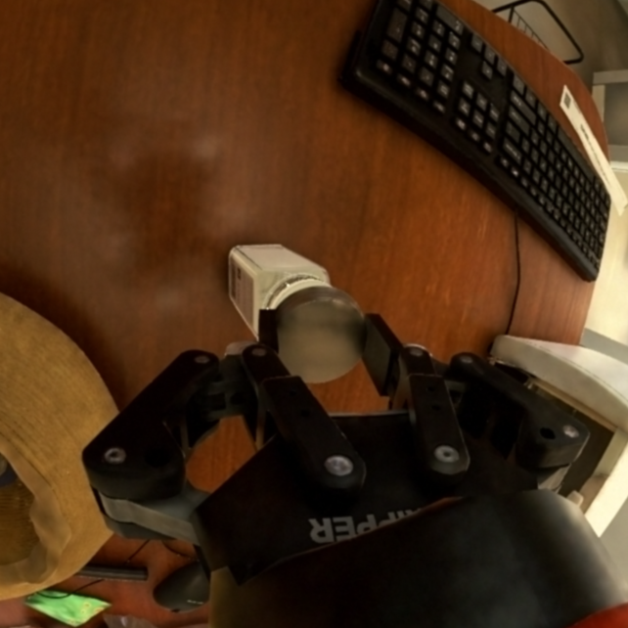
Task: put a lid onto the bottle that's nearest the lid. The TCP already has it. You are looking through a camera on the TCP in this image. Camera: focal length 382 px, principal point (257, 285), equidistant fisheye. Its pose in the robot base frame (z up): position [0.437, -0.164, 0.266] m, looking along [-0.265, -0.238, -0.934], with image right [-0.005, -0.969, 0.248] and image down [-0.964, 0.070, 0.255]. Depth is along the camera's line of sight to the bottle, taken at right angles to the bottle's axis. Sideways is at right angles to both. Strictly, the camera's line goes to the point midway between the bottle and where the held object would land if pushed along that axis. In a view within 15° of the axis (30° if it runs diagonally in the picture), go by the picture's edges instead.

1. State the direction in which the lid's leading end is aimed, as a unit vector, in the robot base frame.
[0.10, -0.23, -0.97]
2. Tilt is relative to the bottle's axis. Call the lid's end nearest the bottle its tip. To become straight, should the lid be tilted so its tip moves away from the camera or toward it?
It should be tilted so its tip moves toward the camera.
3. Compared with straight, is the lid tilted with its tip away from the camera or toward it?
It's tilted with its tip away from the camera.
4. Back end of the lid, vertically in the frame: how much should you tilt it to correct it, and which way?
14°, up
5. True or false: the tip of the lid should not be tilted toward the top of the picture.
True
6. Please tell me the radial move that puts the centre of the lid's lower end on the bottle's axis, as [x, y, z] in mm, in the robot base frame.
[0.4, -1.7, 0.0]
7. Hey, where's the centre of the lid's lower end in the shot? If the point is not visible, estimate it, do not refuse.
(316, 330)
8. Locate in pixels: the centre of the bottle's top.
(310, 320)
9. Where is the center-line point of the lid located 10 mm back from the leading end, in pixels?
(319, 341)
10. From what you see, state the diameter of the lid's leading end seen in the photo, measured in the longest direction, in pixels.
97 px
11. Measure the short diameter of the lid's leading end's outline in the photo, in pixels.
84 px
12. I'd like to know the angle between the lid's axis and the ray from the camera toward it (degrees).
29 degrees
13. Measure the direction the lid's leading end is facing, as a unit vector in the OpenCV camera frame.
[-0.01, -0.36, 0.93]
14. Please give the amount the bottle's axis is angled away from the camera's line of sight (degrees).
30 degrees
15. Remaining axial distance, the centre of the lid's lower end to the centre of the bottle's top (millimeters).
11.7 mm
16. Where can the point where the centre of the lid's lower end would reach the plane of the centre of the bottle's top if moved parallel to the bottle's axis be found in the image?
(306, 322)
